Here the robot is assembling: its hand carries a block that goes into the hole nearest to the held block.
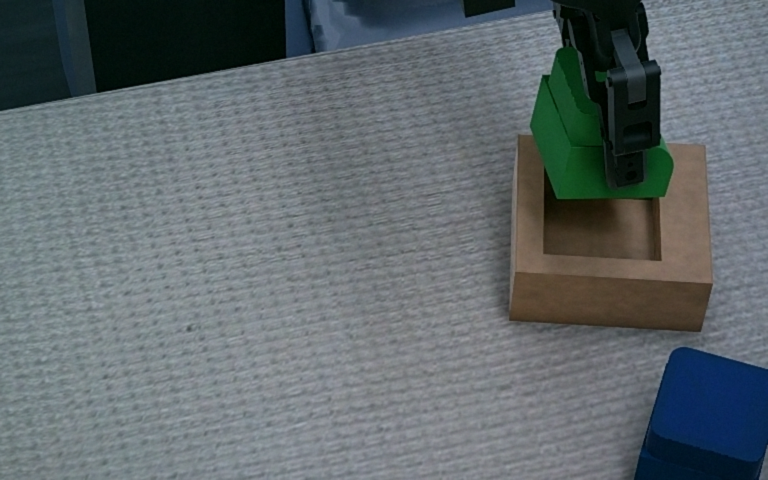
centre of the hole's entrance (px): (601, 211)
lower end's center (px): (596, 160)
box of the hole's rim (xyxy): [543, 163, 661, 261]
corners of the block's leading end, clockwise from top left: (529, 125), (633, 124), (665, 197), (557, 199)
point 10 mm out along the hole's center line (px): (603, 200)
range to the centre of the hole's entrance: 112.5 cm
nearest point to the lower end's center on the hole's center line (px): (608, 171)
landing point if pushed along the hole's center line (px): (589, 201)

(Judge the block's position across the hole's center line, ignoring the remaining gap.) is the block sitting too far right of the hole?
no

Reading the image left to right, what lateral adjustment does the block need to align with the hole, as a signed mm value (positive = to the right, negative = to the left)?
+8 mm

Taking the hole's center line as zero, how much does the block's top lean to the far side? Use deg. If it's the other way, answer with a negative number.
10.9

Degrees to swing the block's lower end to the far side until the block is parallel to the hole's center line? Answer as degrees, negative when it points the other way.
10.9

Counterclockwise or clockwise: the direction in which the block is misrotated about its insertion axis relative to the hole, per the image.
counterclockwise

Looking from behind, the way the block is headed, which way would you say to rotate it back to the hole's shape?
Clockwise.

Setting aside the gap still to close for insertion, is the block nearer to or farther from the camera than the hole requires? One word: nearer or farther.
farther

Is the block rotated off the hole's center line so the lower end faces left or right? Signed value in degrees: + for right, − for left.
-5.1

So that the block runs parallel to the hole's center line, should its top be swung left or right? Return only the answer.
left
